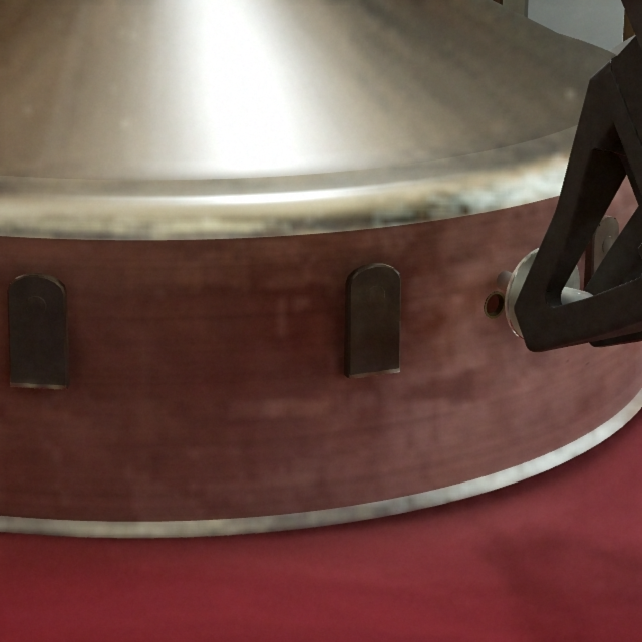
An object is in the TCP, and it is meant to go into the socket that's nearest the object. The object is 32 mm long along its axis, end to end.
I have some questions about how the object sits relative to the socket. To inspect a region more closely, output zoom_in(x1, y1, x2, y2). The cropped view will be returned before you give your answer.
zoom_in(470, 220, 590, 340)
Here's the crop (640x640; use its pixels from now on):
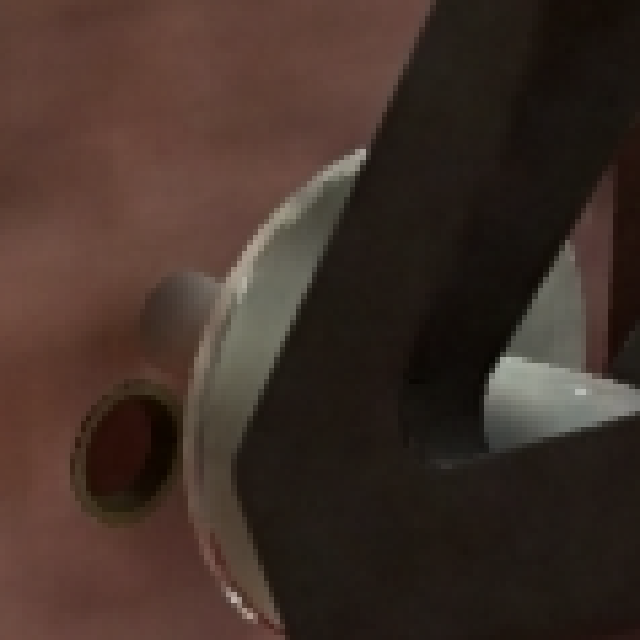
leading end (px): (176, 321)
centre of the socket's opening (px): (132, 454)
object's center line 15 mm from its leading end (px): (373, 390)
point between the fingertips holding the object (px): (454, 576)
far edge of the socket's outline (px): (172, 468)
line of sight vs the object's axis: 45 deg
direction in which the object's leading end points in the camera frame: [-0.60, -0.25, 0.76]
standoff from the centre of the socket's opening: 1.0 mm
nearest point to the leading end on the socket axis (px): (145, 459)
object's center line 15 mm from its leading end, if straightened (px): (374, 393)
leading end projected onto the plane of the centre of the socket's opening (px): (162, 316)

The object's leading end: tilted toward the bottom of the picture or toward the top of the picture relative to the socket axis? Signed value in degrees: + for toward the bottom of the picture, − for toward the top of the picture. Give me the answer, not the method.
0

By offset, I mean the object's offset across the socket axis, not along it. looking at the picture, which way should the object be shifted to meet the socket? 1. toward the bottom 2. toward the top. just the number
1
